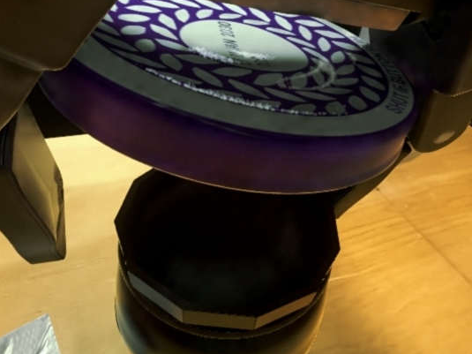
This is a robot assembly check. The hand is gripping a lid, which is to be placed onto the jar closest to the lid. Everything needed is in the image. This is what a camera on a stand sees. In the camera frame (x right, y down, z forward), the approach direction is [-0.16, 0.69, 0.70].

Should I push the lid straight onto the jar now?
Not yet. Tilt the lid's upper end 4.8° left, pivoting on its bottom. Move the lid 2.0 mm right and 1.5 mm to the near side. Then slide it straight on.

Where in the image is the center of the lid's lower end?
(240, 77)

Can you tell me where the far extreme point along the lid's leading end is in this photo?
(247, 25)

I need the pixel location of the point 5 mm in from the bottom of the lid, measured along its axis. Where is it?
(245, 51)

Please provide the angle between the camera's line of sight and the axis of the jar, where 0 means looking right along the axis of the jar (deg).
43.1

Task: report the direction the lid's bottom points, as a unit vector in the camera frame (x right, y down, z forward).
[-0.24, 0.69, 0.68]

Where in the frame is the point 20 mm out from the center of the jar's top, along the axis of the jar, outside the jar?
(240, 154)

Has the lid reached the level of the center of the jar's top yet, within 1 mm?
no

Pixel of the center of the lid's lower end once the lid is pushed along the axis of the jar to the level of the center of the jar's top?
(226, 208)
